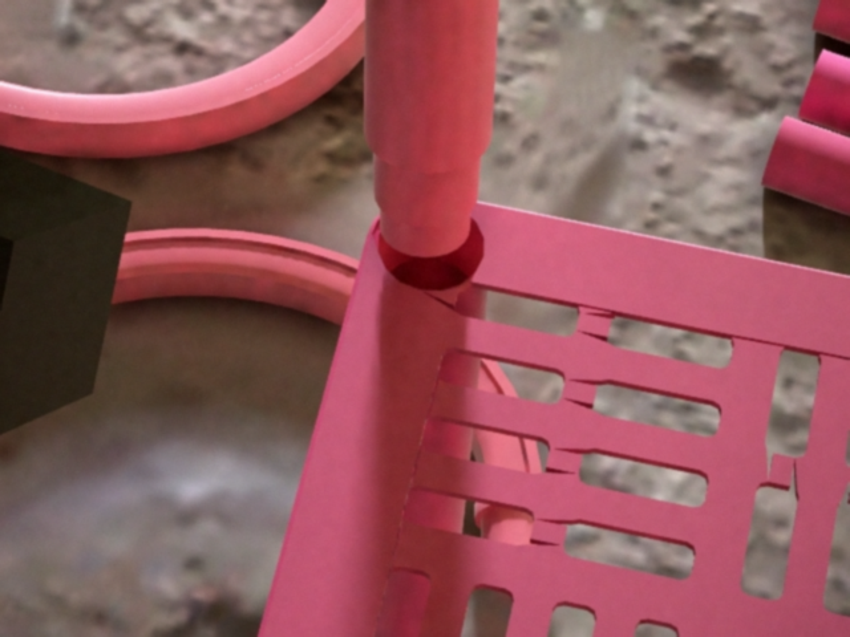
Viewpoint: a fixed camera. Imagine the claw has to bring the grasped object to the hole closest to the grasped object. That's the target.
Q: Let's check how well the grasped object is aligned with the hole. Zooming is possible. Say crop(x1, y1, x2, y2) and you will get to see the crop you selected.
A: crop(160, 0, 590, 430)
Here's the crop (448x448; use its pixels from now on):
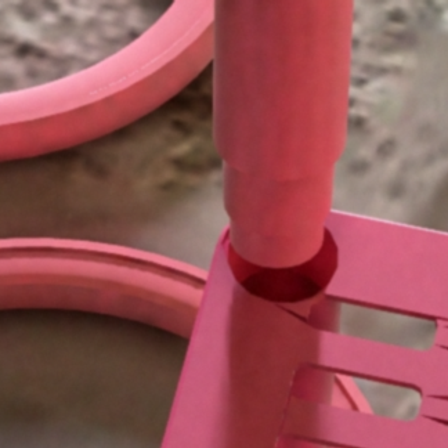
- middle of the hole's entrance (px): [283, 256]
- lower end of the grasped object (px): [276, 236]
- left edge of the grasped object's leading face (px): [229, 234]
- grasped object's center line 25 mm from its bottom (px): [279, 135]
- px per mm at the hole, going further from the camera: 4.4
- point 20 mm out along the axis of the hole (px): [287, 198]
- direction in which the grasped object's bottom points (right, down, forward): [-0.02, 0.72, 0.69]
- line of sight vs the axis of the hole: 32°
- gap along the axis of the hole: 0.005 m
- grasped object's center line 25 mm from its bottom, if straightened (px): [281, 162]
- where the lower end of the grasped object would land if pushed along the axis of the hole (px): [275, 251]

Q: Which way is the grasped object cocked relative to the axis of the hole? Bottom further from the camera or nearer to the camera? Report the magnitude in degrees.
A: 16° nearer

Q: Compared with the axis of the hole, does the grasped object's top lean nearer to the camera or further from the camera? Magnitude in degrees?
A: 16° further

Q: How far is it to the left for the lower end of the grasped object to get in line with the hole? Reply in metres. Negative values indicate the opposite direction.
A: -0.002

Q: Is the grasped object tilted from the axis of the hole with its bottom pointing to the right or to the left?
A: right

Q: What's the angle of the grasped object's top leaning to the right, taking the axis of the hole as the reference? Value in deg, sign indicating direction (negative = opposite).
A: -2

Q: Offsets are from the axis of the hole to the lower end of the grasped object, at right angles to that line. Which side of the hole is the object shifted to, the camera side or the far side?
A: The far side, 1 mm.
